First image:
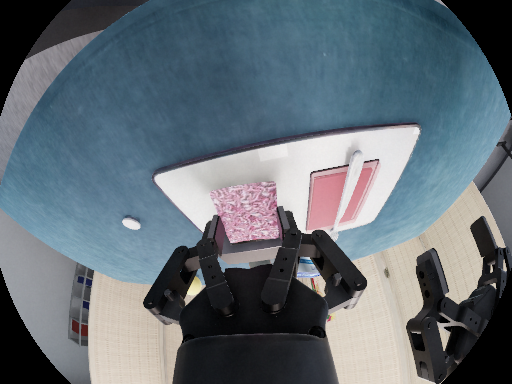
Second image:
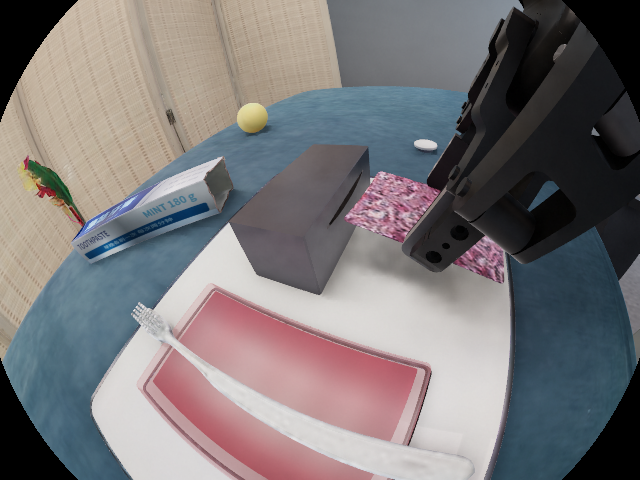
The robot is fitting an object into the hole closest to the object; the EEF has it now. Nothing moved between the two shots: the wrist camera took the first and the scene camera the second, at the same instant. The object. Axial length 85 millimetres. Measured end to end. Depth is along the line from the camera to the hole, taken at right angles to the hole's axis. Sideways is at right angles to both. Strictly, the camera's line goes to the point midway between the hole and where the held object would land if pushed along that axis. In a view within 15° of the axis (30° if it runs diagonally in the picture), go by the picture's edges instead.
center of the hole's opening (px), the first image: (254, 239)
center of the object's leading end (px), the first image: (254, 240)
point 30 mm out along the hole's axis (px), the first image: (248, 229)
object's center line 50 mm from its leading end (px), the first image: (248, 213)
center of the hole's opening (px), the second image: (348, 196)
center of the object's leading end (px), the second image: (363, 193)
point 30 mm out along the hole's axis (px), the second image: (398, 203)
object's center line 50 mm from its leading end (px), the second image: (448, 222)
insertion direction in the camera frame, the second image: [-0.89, -0.18, 0.41]
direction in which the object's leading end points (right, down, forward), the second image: [-0.86, -0.34, 0.37]
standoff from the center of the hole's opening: 10 mm
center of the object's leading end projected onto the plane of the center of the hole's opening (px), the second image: (346, 191)
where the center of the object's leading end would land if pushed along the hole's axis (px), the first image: (256, 243)

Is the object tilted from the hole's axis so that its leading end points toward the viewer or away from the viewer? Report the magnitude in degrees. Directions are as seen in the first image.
toward, 5 degrees

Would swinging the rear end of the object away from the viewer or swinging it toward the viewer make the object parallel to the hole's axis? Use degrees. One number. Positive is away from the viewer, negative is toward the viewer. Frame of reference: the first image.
-5

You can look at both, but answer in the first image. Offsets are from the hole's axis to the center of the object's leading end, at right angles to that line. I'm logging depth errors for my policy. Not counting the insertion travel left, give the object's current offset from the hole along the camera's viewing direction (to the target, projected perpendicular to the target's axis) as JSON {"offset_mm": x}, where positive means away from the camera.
{"offset_mm": -5}

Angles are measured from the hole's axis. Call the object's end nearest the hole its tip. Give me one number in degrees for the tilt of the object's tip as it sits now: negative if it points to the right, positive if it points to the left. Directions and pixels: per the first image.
+8°

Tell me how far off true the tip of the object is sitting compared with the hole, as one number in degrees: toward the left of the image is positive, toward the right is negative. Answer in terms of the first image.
8°

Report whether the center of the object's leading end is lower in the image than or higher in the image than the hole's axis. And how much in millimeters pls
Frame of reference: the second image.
higher, 3 mm

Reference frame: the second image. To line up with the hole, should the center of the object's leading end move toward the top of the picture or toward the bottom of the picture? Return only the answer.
down
